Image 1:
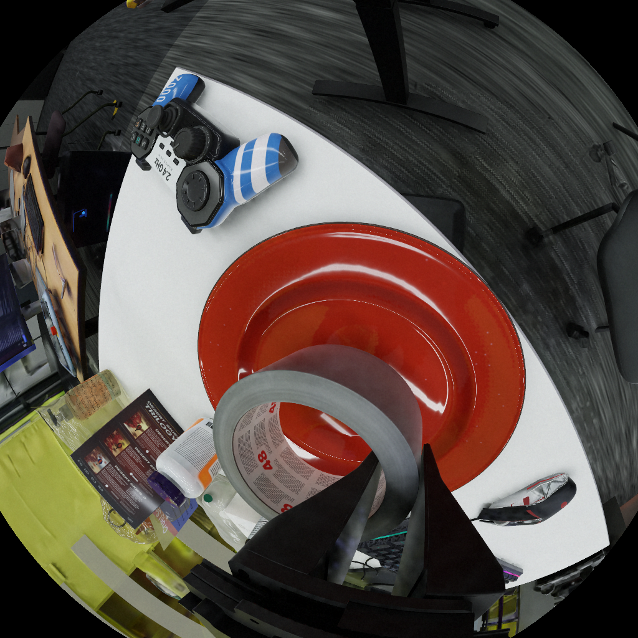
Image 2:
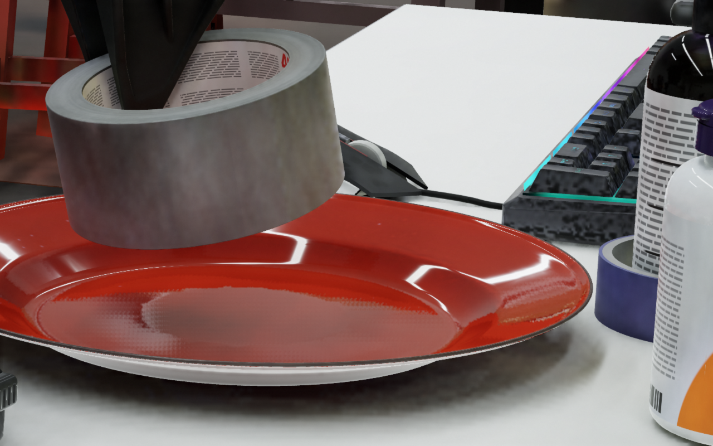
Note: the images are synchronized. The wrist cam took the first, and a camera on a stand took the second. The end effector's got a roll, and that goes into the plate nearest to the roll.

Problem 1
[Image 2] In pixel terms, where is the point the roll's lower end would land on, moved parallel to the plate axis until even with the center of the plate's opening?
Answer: (204, 263)
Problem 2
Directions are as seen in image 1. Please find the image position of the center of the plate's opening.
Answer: (339, 417)
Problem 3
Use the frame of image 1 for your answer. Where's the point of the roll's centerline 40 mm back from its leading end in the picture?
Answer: (307, 467)
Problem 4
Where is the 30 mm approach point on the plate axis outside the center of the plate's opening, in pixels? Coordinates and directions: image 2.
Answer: (250, 185)
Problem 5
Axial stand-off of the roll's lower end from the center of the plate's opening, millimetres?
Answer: 26.5 mm
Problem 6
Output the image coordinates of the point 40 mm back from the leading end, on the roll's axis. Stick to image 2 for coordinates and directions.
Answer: (188, 93)
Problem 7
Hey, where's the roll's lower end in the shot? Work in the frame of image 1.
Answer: (334, 428)
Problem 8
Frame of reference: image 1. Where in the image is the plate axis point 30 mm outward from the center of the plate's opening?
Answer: (326, 447)
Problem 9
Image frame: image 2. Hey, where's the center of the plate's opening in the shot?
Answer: (247, 263)
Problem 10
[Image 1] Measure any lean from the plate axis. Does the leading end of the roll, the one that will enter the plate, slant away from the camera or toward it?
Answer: away
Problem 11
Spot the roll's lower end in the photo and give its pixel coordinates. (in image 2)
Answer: (206, 194)
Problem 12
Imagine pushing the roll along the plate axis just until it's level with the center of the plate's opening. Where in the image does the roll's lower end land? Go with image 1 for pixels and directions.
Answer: (345, 401)
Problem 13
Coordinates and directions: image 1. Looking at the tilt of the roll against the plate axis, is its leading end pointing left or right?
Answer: Right
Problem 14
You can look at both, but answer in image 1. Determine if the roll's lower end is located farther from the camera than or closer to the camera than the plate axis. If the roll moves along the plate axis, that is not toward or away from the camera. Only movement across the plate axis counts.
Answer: Closer
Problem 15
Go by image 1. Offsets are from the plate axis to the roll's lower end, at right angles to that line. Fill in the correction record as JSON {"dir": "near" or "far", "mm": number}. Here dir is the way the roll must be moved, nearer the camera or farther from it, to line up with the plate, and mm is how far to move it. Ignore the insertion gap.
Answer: {"dir": "far", "mm": 16.1}
